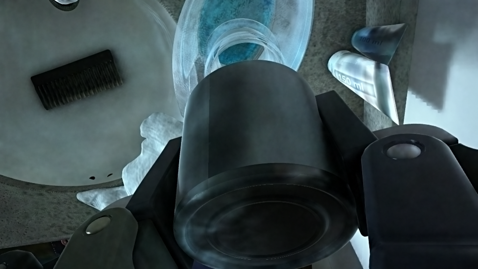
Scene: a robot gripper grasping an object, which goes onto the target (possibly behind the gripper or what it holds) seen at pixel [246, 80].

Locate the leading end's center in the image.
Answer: (250, 118)

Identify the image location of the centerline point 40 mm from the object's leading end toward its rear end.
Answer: (265, 228)

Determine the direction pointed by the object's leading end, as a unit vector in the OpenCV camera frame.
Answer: [-0.05, -0.65, 0.76]

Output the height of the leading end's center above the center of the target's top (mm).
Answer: 32.7 mm

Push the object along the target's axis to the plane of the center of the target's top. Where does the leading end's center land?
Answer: (245, 87)

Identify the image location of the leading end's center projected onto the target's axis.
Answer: (251, 109)

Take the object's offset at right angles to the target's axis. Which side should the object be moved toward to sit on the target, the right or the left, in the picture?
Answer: right

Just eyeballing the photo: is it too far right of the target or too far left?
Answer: It's too far left.

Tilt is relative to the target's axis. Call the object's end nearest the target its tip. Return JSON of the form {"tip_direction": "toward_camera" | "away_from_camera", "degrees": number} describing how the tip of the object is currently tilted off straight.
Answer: {"tip_direction": "toward_camera", "degrees": 14}

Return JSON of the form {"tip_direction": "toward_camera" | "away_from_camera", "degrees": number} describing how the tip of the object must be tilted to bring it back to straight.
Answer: {"tip_direction": "away_from_camera", "degrees": 14}

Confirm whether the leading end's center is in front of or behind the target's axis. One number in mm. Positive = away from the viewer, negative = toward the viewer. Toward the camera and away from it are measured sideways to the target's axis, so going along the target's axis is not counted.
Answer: 3.3

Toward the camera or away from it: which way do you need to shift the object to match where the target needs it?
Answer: Toward
